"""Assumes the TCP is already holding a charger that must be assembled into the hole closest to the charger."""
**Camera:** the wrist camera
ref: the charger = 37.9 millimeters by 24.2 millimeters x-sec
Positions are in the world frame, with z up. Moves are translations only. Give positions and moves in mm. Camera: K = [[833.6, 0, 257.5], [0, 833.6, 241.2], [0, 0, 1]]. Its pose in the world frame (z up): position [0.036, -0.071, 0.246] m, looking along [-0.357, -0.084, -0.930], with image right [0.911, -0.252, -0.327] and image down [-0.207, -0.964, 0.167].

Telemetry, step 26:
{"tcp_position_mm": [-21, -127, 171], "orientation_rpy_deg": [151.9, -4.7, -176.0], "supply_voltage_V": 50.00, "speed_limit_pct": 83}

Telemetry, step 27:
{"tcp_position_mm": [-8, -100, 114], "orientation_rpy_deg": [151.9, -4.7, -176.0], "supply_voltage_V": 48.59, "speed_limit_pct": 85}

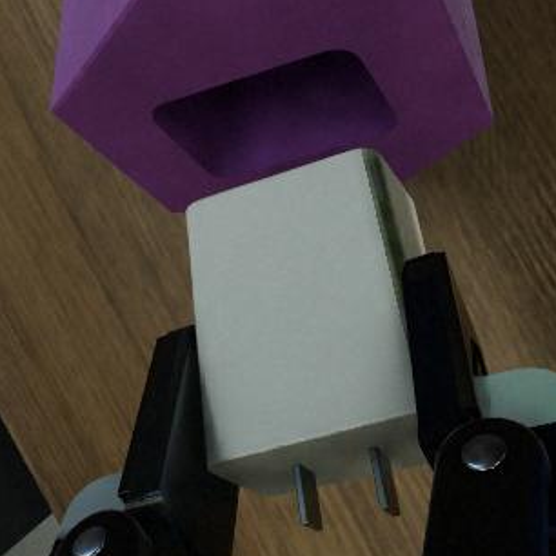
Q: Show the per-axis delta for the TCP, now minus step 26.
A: [13, 27, -57]

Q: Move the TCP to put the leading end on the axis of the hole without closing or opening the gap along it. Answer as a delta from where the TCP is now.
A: [-4, 1, 1]
